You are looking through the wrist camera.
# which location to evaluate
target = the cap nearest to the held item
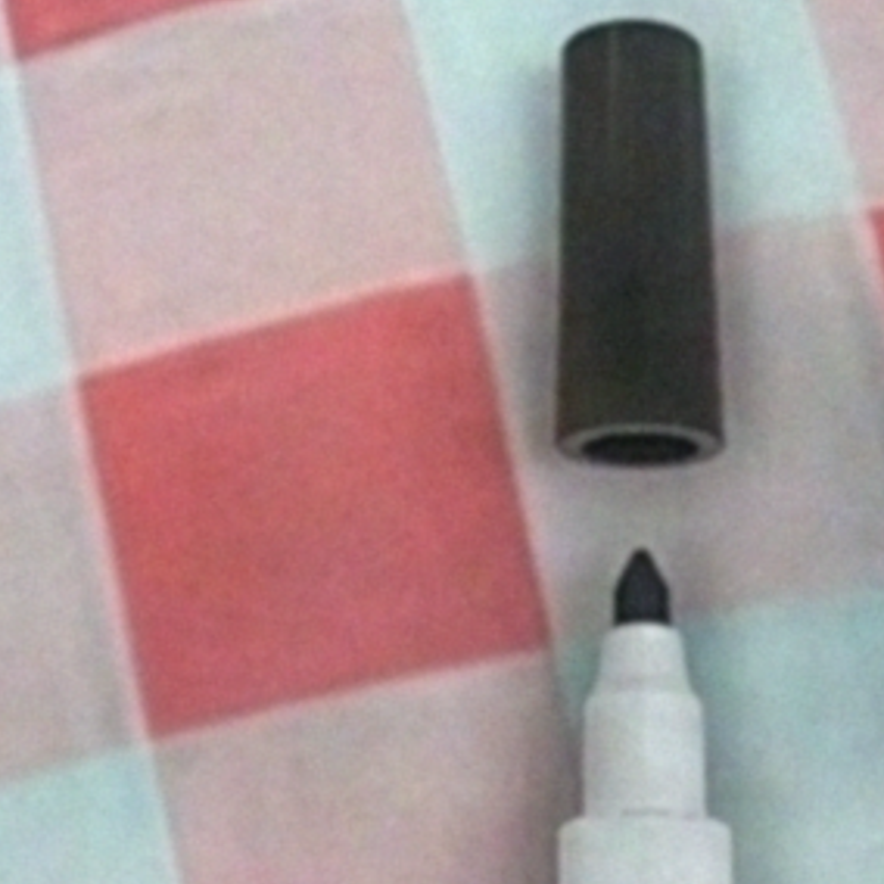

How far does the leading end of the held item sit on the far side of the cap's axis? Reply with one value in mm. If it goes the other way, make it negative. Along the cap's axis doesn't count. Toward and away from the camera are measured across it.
-4.5

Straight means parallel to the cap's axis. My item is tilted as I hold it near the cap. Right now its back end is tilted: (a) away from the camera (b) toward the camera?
b

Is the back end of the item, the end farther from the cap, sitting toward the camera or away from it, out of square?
Toward the camera

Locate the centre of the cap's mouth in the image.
(640, 448)

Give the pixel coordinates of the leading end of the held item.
(641, 550)

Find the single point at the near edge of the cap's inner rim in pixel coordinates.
(639, 431)

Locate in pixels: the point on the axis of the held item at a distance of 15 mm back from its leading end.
(643, 705)

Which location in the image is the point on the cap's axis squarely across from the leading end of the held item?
(641, 560)

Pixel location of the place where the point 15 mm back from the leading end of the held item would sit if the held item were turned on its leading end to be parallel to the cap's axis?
(642, 709)

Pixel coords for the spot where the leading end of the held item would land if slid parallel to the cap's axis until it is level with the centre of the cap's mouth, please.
(639, 434)
